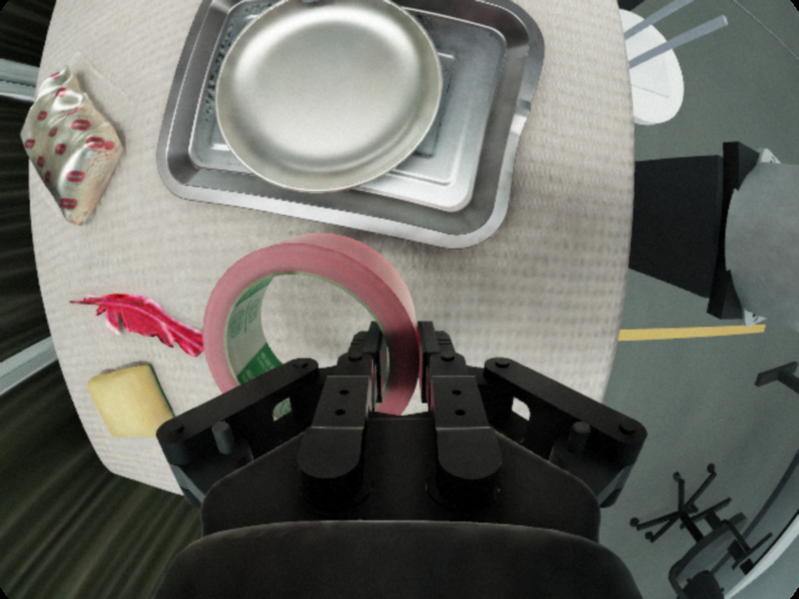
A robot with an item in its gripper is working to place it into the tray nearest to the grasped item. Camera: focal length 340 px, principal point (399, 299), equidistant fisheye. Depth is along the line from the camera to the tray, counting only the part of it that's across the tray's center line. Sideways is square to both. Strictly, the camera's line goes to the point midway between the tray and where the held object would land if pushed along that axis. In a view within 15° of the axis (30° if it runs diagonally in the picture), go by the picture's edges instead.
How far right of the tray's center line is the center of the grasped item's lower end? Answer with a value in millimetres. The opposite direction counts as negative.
-5.7
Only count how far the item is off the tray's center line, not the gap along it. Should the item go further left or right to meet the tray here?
right
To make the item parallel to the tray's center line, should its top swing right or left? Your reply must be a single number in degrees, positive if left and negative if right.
5
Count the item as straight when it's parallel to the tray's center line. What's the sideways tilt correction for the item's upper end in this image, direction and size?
Left, 5°
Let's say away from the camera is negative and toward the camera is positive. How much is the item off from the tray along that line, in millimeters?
+5.0 mm
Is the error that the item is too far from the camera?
No
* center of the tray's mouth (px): (332, 78)
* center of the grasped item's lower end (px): (326, 85)
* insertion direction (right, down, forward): [0.00, -0.28, 0.96]
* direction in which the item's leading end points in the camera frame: [-0.08, -0.28, 0.96]
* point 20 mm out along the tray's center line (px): (326, 67)
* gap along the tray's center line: 6.2 mm
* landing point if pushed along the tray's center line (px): (328, 88)
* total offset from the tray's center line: 7.6 mm
